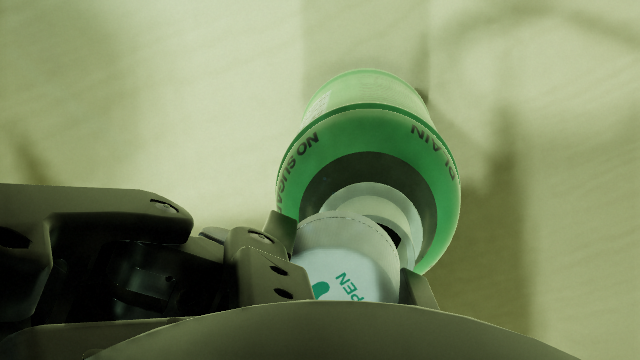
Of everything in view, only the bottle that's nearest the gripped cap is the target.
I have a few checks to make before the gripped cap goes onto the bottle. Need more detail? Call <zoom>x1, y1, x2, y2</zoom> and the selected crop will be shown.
<zoom>260, 90, 530, 360</zoom>
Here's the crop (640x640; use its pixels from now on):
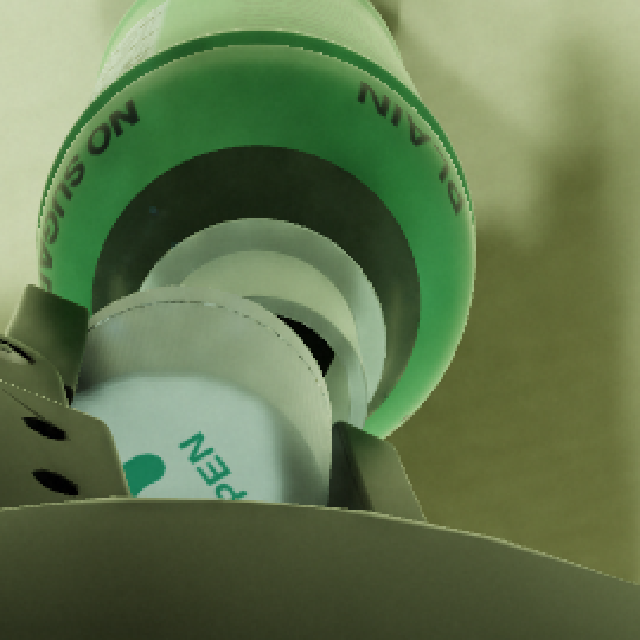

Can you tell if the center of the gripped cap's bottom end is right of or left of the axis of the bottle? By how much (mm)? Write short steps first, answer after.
Leading end at (187, 418), bottle at (258, 401)
Gap along the axis ≈ 13.5 mm
Pushed straight on, it lands at (190, 375)
Its miss has a component of 68.0 px left
Scale that way ≈ 8.74 px/mm
Offset = 68.0 / 8.74 = 7.8 mm
Final answer: 7.8 mm left

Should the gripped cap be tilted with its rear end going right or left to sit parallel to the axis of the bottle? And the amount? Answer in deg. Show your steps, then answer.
Leading end at (187, 418)
10 mm back along its center line: (179, 461)
If it were straight, that would be at (183, 454)
The difference has a component of 3.9 px left
At about 9.89 px/mm, that's 3.9 / 9.89 = 0.4 mm
Its rear end leans asin(0.4 / 10) = 2° that way, so its leading end points right
Final answer: 2° right

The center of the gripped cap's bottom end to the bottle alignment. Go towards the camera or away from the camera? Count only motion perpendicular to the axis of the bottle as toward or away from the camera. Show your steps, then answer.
Leading end at (187, 418), bottle at (258, 401)
Gap along the axis ≈ 13.5 mm
Pushed straight on, it lands at (190, 375)
Its miss has a component of 23.0 px towards the camera
Scale that way ≈ 8.24 px/mm
Offset = 23.0 / 8.24 = 2.8 mm
Final answer: away
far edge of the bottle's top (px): (254, 503)
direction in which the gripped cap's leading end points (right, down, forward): [0.10, -0.32, 0.94]
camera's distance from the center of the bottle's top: 19.6 cm
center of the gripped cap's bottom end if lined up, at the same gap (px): (259, 445)
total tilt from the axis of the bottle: 5°
